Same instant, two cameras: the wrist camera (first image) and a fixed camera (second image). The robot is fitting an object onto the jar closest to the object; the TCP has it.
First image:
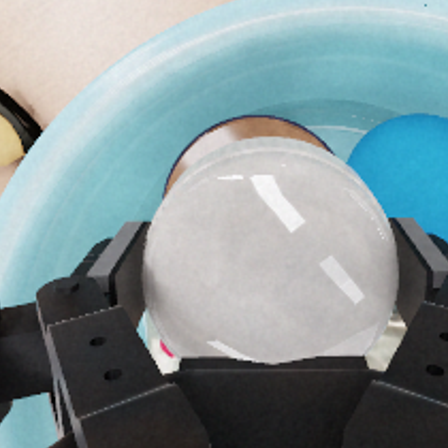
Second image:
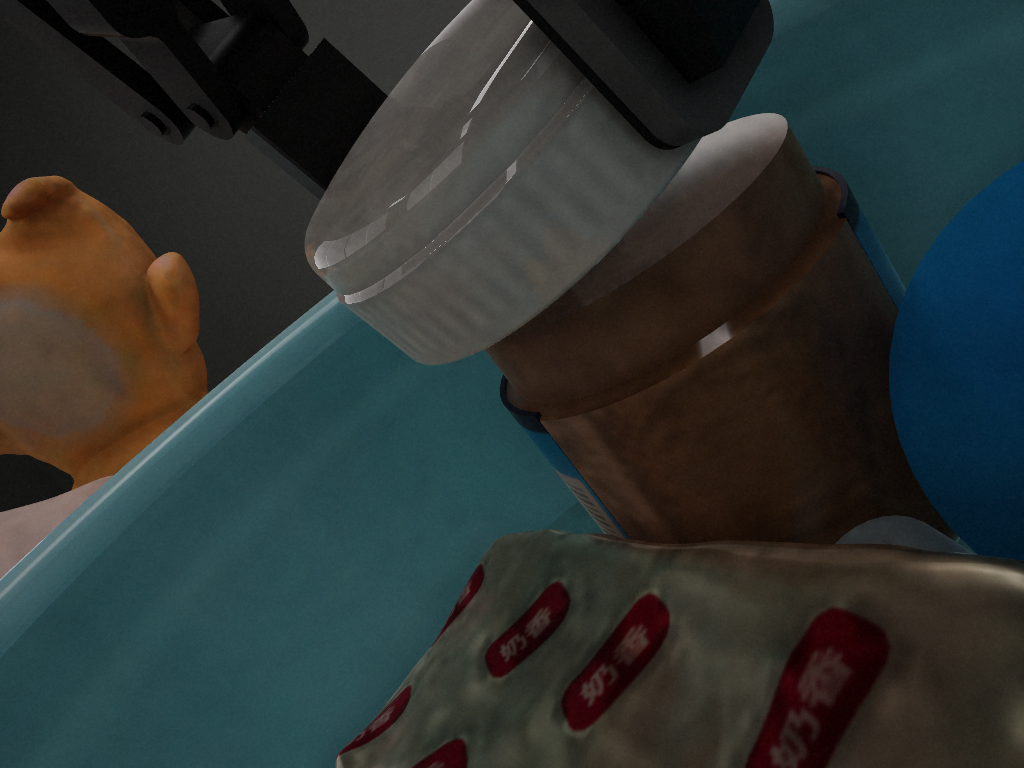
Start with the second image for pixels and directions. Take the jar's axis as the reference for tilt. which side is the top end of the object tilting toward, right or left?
left
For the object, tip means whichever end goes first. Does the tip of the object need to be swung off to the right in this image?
No.
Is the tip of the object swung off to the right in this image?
Yes.
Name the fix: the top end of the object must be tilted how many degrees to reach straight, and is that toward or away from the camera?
8.2 degrees away from the camera
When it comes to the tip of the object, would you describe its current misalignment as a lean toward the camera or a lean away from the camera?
Away
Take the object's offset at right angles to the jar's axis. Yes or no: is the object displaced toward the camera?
Yes
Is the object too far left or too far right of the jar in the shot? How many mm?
Left, 5 mm
